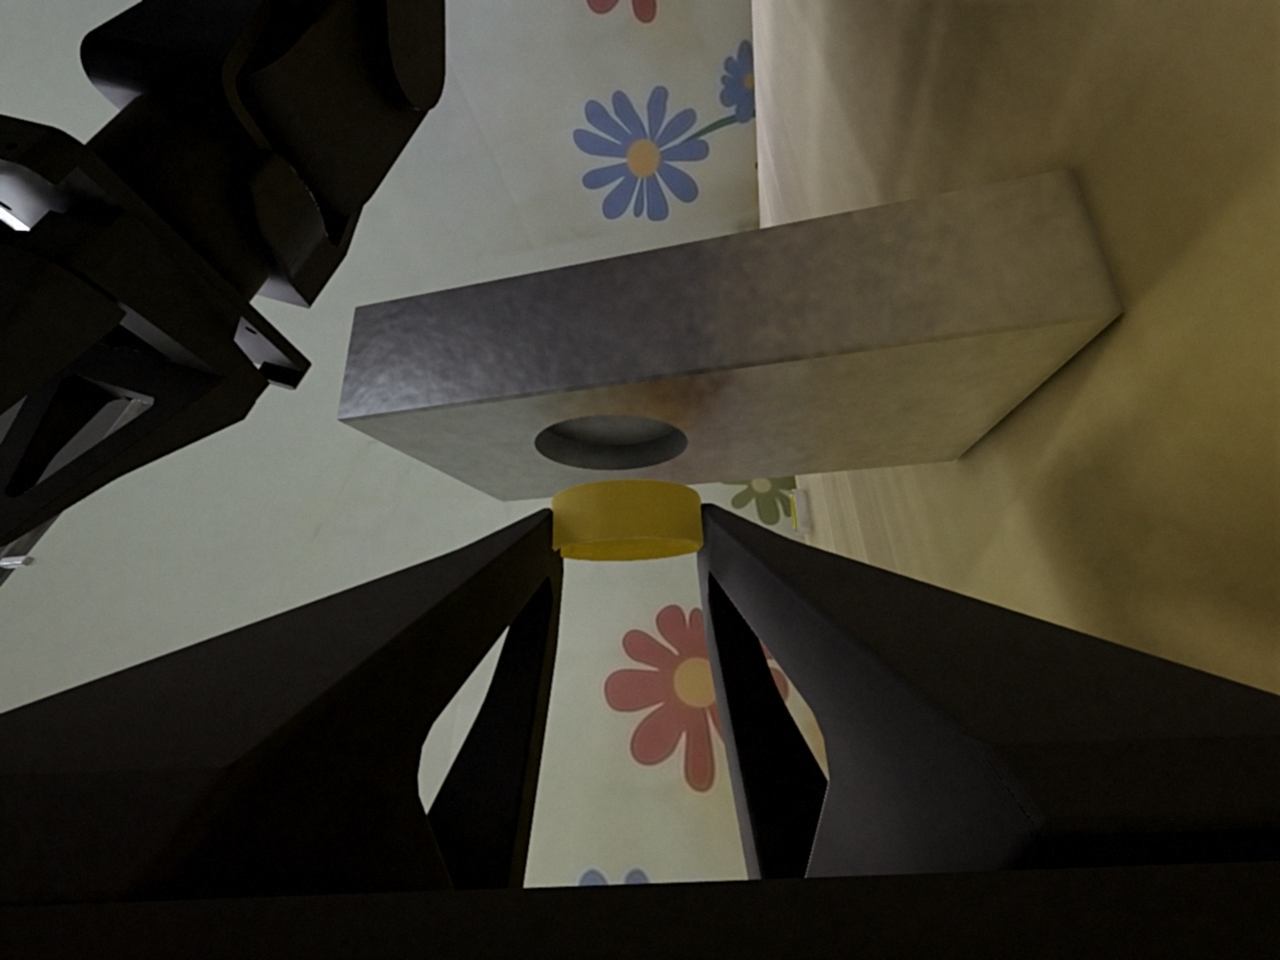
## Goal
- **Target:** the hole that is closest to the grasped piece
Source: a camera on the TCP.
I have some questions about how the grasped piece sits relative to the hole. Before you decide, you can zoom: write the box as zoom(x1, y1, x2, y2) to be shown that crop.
zoom(490, 290, 830, 630)
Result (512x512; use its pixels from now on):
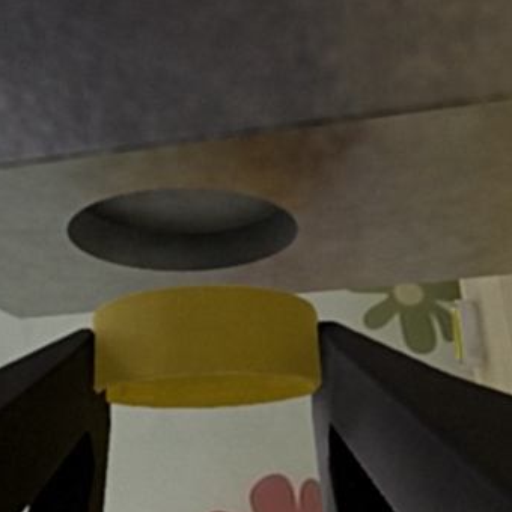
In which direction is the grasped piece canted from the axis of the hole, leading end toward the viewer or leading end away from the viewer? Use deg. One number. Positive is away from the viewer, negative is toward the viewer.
0
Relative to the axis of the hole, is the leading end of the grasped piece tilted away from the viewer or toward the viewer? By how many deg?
0 degrees
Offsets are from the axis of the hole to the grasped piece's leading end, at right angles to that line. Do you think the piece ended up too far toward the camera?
No
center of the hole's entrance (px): (183, 235)
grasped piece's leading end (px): (204, 314)
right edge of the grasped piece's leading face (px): (316, 311)
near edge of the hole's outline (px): (181, 187)
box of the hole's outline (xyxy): [66, 187, 297, 271]
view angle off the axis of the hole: 69 degrees
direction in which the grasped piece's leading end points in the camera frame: [-0.04, -0.96, 0.29]
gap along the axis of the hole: 10 mm
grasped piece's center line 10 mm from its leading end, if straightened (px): (205, 390)
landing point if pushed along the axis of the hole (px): (203, 240)
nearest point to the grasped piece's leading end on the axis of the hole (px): (184, 311)
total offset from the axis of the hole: 3 mm
